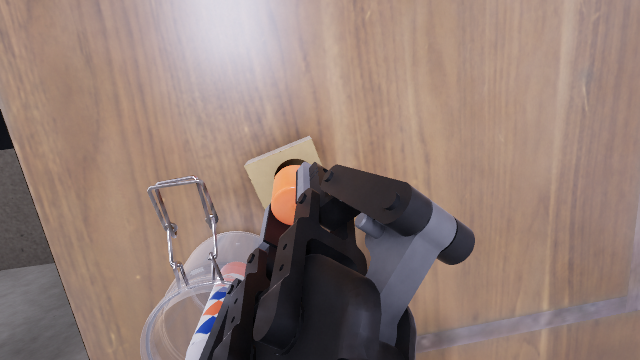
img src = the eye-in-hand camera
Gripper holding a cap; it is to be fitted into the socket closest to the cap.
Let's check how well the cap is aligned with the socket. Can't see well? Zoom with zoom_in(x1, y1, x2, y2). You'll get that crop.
zoom_in(240, 140, 340, 240)
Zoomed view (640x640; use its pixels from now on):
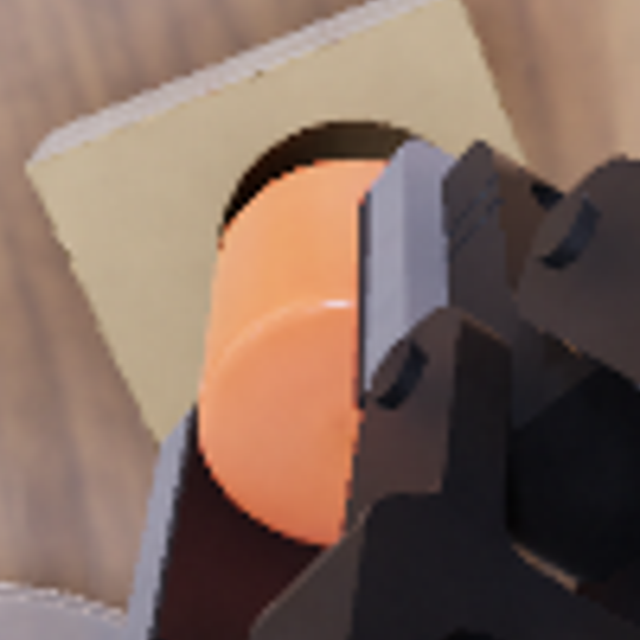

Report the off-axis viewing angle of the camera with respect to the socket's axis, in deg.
13

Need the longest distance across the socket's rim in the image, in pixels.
270

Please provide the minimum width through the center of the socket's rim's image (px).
261

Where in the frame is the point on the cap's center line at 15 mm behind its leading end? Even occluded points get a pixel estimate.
(354, 369)

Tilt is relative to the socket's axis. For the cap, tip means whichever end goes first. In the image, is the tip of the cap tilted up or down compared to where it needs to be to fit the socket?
up

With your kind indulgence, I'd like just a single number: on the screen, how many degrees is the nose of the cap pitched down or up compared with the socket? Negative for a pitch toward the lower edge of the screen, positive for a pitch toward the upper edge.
+17°

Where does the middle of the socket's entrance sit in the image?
(353, 253)

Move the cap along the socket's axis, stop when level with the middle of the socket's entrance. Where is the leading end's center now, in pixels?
(352, 249)

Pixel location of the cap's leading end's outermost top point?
(353, 159)

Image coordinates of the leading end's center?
(356, 284)

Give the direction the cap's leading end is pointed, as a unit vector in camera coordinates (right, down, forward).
[-0.06, -0.50, 0.87]

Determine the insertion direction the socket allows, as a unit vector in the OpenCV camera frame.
[-0.10, -0.23, 0.97]
